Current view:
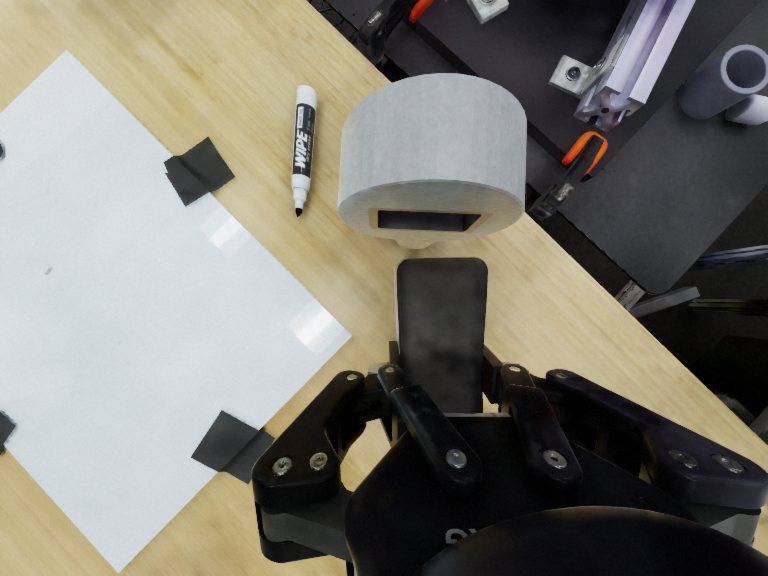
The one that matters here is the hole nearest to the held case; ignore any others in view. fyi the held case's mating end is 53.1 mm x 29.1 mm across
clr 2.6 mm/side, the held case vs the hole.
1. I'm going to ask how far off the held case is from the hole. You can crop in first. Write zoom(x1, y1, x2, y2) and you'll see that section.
zoom(290, 130, 590, 430)
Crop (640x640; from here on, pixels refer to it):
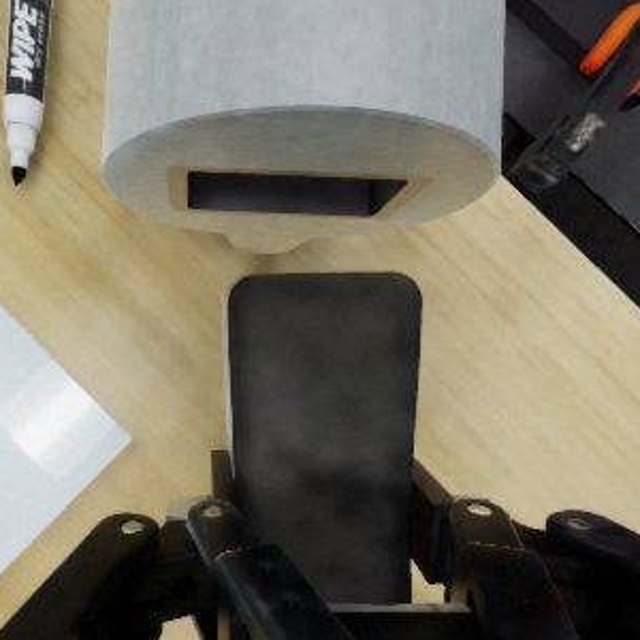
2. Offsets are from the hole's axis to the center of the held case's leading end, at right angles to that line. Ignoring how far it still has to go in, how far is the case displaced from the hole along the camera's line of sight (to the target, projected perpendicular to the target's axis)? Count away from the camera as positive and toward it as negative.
+4 mm
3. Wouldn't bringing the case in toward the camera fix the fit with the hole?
Yes
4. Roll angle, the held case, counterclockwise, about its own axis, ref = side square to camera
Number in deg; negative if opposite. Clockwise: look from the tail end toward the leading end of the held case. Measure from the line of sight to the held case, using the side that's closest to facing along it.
-11
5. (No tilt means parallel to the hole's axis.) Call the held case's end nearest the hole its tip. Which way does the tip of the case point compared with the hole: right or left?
Left
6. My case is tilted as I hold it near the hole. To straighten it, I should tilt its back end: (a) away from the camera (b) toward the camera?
b
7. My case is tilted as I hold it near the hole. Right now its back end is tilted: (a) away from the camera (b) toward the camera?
a
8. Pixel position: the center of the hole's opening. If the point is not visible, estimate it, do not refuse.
(288, 196)
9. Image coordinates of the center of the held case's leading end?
(315, 271)
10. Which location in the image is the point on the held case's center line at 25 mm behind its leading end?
(314, 357)
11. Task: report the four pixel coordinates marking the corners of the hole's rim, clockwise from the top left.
(182, 170), (415, 180), (372, 217), (188, 209)
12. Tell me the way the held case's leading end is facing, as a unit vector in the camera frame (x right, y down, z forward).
[-0.01, -1.00, -0.09]
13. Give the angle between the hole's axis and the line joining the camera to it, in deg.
72
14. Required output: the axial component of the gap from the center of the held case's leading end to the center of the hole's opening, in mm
20
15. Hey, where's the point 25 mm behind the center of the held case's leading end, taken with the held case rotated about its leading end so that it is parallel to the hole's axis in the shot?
(311, 358)
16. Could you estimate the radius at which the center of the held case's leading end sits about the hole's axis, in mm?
9
